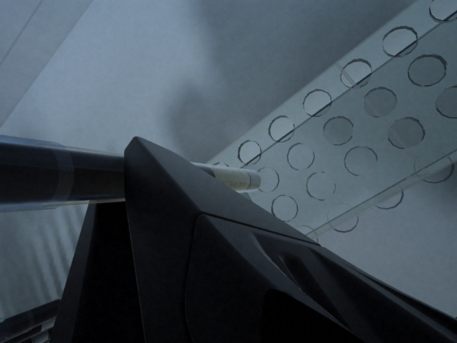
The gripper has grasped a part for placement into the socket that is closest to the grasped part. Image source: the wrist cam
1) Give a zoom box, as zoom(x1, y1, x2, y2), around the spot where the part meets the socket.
zoom(190, 120, 290, 220)
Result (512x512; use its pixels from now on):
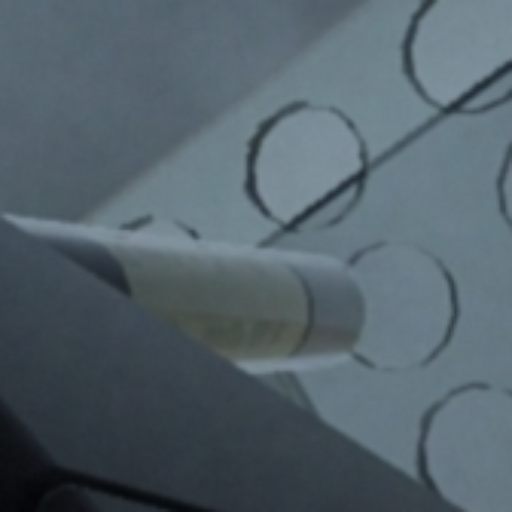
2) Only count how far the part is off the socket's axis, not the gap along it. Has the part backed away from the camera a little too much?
Yes
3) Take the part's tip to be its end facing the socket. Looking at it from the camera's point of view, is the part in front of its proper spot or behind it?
behind
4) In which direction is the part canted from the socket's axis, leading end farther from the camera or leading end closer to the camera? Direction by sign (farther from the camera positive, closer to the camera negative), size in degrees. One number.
0
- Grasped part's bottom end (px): (319, 312)
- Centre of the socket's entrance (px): (390, 306)
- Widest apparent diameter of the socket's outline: 130 px
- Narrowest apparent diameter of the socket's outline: 121 px
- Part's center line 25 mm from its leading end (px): (189, 308)
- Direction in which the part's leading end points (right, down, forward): [0.44, 0.04, 0.90]
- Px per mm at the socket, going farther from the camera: 10.5
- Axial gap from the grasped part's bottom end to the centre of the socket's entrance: 11 mm
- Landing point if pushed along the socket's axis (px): (360, 312)
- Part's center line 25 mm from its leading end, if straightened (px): (189, 312)
